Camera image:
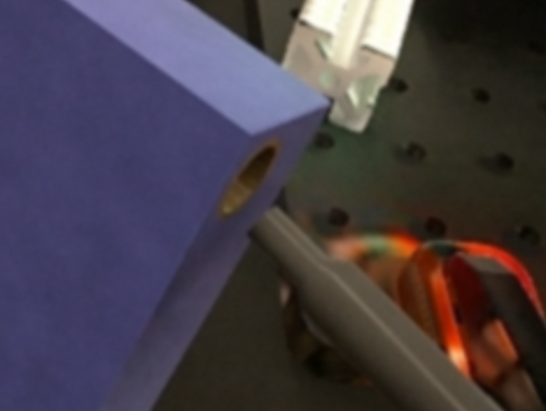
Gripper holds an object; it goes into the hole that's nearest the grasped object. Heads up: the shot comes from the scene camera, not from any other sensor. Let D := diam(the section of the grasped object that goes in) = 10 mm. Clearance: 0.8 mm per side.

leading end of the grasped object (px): [262, 221]
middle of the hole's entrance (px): [249, 179]
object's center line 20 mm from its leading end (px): [363, 323]
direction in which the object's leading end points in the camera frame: [-0.67, -0.69, 0.26]
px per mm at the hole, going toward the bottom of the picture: 7.1
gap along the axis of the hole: 5 mm
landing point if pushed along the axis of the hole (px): [237, 202]

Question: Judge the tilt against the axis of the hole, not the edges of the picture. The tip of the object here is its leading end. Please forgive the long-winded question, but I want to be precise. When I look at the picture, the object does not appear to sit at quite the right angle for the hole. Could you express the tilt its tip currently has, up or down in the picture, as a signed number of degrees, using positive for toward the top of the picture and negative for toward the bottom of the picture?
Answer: +8°

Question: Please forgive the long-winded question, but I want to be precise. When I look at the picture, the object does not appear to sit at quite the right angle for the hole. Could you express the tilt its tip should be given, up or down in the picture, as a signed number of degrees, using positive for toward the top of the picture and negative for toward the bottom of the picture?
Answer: -8°

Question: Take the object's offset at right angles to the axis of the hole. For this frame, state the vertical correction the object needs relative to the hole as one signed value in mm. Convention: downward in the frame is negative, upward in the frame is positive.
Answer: +4 mm

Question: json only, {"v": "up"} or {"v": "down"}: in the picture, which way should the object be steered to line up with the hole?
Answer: {"v": "up"}

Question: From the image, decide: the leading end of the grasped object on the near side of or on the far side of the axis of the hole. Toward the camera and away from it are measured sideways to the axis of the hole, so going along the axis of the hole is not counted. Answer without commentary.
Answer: far side

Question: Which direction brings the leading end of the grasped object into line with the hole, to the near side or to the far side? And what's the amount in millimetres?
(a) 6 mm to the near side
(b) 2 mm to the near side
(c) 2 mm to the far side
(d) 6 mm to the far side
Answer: b
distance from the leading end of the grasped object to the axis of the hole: 4 mm
